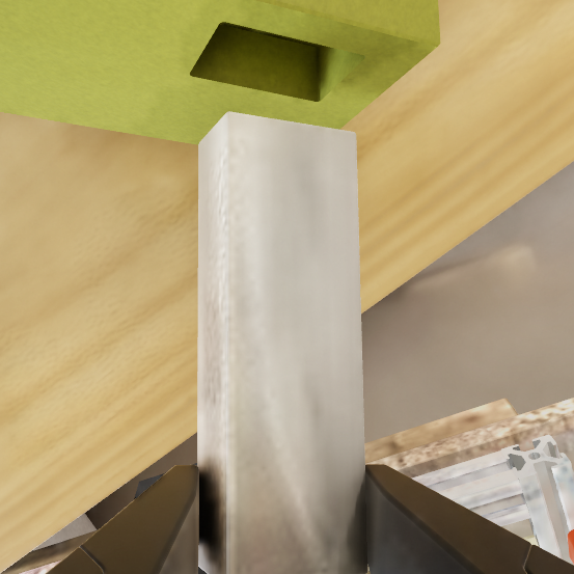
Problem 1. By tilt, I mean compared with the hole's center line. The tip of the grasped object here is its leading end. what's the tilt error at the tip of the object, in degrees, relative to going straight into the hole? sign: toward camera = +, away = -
+3.4°

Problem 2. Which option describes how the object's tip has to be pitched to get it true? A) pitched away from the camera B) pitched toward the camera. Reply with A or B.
A

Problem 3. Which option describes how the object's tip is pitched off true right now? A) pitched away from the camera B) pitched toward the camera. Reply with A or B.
B

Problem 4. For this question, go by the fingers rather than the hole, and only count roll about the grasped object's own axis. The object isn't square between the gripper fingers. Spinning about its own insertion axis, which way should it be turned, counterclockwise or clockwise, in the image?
counterclockwise

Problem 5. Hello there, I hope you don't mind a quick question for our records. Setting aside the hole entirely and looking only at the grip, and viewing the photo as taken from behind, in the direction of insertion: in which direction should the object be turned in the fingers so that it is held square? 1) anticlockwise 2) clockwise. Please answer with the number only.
1

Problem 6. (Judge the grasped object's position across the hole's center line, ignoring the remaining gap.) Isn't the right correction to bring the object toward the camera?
Yes

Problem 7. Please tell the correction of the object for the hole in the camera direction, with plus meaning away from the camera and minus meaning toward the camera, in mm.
-2.6 mm

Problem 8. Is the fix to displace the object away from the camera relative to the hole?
No
